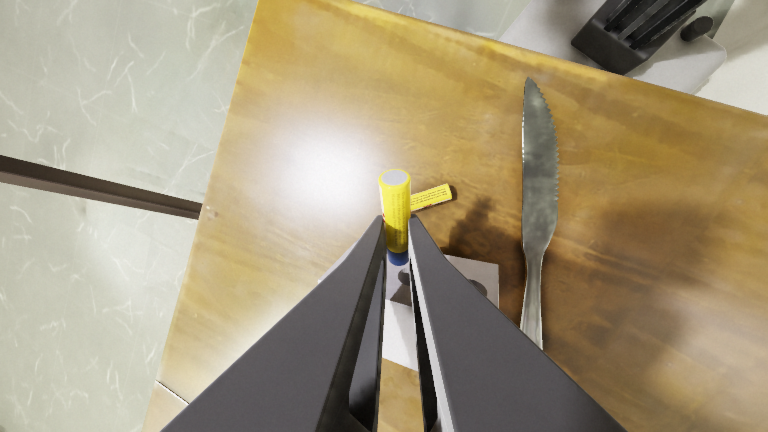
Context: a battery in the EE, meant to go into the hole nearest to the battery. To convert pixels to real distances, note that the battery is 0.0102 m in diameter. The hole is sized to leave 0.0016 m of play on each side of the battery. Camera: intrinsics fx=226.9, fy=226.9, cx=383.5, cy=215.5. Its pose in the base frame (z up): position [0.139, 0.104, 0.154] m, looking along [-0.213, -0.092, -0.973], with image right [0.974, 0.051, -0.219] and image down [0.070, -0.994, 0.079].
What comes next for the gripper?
Swing the battery's back end 19 deg farther from the camera, pivoting on its leading end. Shift the battery 5.6 mm right. Then slide it straight in.

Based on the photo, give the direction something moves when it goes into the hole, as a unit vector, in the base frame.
[0.03, -0.93, -0.37]

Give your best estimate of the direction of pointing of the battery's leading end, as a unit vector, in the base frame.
[-0.02, -0.76, -0.65]

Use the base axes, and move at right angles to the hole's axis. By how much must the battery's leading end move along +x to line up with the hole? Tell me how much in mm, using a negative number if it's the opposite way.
5.5
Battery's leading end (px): (399, 257)
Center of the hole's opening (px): (411, 276)
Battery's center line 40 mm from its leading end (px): (394, 187)
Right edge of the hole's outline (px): (426, 276)
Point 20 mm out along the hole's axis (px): (411, 240)
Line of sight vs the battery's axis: 34 deg
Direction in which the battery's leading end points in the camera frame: [0.08, 0.70, 0.71]
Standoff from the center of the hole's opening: 11.1 mm
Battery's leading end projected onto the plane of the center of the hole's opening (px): (399, 277)
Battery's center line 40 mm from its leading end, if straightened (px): (395, 170)
